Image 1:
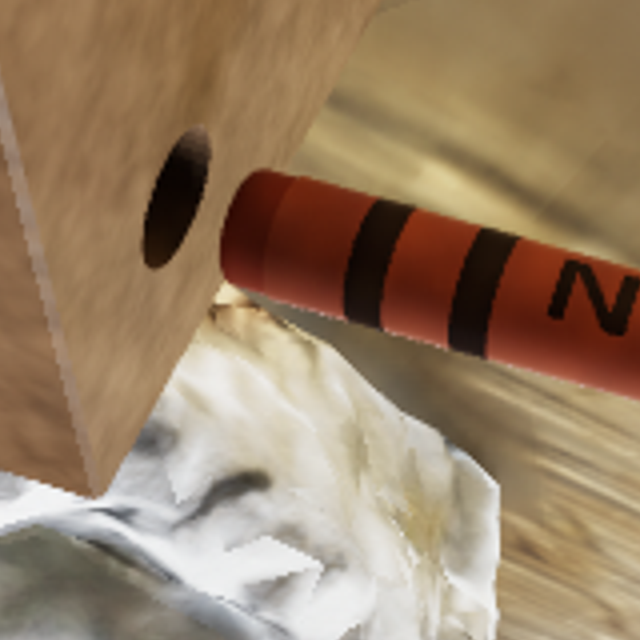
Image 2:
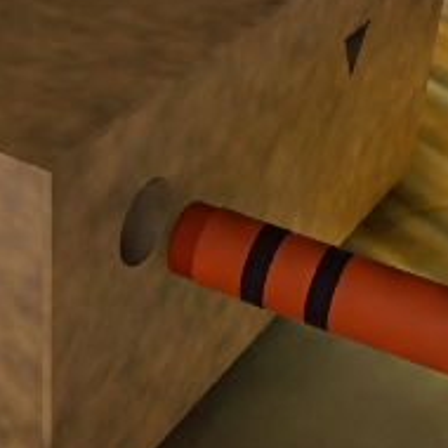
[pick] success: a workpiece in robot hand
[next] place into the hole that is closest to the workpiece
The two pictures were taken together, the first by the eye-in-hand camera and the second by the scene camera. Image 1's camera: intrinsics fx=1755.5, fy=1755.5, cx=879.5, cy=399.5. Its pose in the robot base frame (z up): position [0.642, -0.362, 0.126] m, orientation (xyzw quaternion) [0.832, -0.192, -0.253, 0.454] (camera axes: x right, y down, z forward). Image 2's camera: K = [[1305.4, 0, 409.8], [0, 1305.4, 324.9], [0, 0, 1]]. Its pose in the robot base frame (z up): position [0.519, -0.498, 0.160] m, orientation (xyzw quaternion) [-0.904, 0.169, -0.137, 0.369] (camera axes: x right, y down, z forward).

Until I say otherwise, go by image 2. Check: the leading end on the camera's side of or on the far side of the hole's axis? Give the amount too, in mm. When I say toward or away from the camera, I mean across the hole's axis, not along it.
Camera's side, 0.3 mm
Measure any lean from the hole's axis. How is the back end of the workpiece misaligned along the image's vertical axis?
Tilted up
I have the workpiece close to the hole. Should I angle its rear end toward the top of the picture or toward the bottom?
Bottom
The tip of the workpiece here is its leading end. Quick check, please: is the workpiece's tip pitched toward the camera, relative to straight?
Yes
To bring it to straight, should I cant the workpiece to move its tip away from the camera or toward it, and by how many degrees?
Tip away from the camera, 4.1°
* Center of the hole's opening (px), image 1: (177, 197)
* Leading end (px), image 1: (241, 225)
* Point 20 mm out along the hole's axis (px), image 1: (492, 304)
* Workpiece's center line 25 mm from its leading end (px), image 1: (636, 334)
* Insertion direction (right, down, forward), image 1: [-0.94, -0.32, -0.09]
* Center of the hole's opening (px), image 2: (146, 222)
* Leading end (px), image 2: (181, 235)
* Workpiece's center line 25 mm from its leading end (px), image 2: (424, 322)
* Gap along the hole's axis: 4.1 mm
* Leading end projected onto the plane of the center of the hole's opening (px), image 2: (145, 221)
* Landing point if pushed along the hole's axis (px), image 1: (175, 202)
